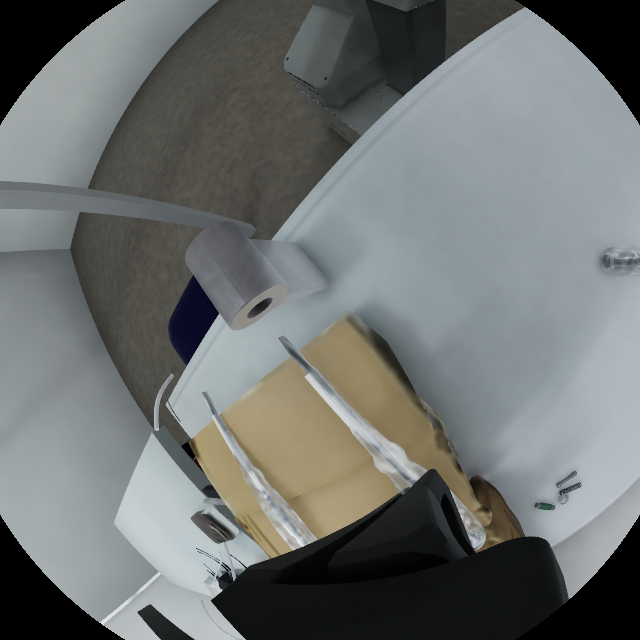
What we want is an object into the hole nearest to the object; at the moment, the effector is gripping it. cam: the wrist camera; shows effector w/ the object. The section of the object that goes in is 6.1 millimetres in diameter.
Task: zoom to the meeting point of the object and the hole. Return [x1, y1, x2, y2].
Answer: [210, 260, 370, 420]
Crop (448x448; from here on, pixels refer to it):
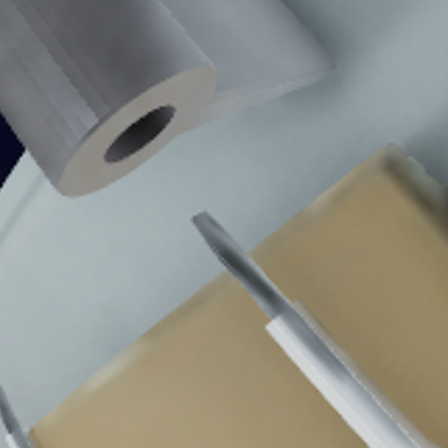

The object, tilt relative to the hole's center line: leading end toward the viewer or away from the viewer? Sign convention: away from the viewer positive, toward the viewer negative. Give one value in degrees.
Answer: -1

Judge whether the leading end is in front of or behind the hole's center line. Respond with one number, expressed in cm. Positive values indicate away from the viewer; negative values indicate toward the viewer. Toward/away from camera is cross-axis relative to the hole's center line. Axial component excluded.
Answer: -0.01
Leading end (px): [198, 214]
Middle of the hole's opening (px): [140, 134]
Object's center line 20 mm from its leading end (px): [297, 330]
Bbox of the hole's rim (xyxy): [103, 104, 175, 163]
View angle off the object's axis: 82 degrees
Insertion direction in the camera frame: [-0.64, -0.76, 0.11]
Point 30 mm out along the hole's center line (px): [280, 309]
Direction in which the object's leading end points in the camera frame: [-0.66, -0.75, 0.09]
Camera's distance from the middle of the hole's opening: 9.9 cm
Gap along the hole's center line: 1.36 cm
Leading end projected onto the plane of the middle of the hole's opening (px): [137, 136]
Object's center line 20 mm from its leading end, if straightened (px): [295, 333]
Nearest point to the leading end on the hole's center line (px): [201, 212]
